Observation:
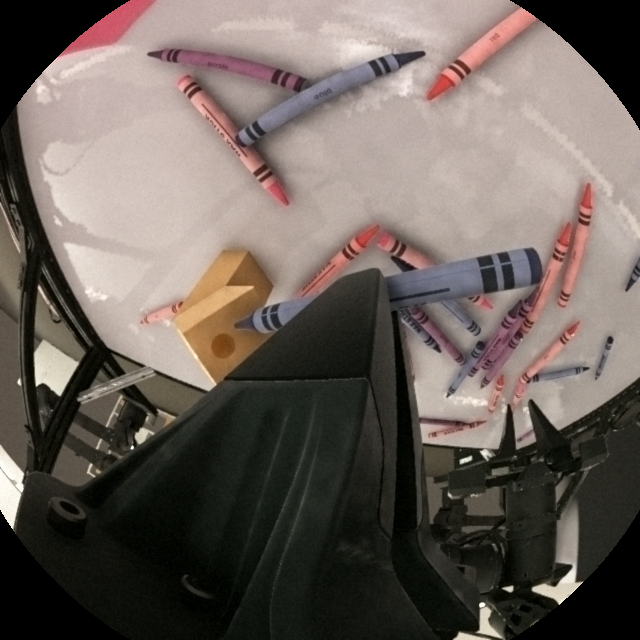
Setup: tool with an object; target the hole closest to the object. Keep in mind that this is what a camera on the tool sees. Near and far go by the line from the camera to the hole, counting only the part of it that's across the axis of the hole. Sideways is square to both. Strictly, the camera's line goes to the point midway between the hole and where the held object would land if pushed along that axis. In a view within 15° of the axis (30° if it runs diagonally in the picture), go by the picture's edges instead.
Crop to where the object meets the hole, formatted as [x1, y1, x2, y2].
[170, 260, 300, 390]
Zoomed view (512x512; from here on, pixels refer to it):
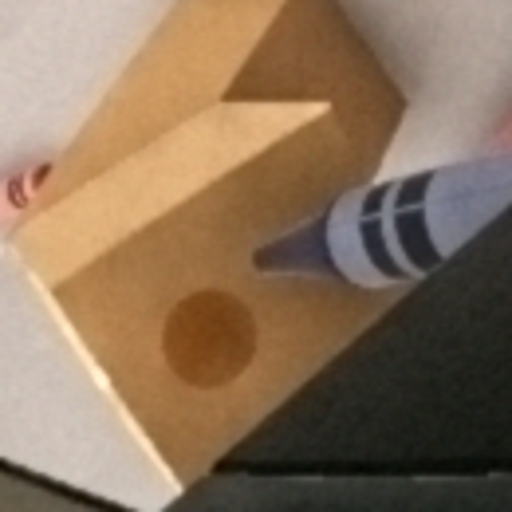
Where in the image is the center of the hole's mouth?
(210,339)
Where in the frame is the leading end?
(260,260)
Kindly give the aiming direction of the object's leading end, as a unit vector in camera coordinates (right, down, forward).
[-0.82, 0.15, 0.55]
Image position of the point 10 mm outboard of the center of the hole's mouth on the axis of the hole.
(242,362)
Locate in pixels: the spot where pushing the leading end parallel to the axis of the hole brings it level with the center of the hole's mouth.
(236,250)
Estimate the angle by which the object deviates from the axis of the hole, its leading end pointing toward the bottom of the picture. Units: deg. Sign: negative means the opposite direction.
22
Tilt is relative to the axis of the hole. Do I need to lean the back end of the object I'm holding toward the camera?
Yes.
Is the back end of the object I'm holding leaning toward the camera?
No.
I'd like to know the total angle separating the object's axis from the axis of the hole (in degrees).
23 degrees
